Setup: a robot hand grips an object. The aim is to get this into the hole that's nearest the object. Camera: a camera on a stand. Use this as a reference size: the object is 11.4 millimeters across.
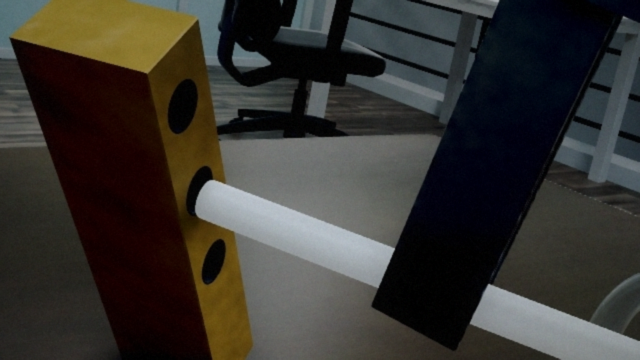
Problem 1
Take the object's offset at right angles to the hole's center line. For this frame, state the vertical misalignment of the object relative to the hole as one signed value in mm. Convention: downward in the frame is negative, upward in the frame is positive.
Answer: -1.6 mm
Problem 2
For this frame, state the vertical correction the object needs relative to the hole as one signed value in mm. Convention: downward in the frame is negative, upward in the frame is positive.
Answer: +1.6 mm
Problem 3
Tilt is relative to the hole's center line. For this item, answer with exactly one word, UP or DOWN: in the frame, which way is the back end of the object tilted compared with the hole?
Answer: DOWN
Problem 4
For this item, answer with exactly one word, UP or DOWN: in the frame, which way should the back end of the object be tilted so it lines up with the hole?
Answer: UP
